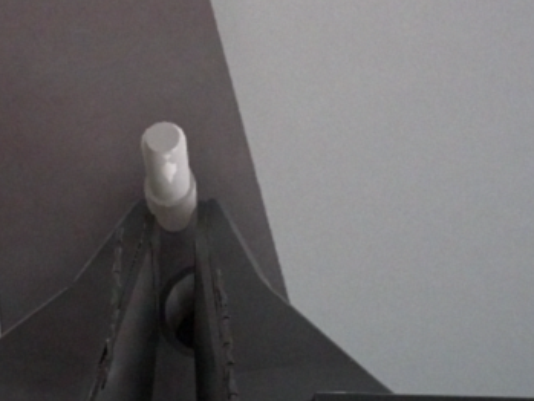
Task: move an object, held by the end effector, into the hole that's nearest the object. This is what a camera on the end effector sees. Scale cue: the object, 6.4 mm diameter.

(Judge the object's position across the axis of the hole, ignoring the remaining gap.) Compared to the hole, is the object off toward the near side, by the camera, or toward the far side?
Toward the far side, 9 mm.
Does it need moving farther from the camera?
No.
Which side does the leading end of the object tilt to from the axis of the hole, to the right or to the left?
Left
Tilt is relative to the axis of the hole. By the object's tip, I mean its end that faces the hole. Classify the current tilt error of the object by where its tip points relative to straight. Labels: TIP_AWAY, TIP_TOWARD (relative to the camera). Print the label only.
TIP_AWAY
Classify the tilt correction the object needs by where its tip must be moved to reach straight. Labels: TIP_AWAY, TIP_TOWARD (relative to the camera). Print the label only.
TIP_TOWARD
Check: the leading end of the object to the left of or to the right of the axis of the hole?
Left
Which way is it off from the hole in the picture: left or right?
Left
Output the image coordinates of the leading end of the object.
(174, 216)
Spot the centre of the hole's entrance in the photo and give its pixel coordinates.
(206, 310)
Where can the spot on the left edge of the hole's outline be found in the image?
(165, 318)
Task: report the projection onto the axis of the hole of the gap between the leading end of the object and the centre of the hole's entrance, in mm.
13
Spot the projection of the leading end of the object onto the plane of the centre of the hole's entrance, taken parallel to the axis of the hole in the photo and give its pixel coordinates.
(182, 256)
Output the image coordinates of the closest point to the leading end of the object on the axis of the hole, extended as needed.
(199, 273)
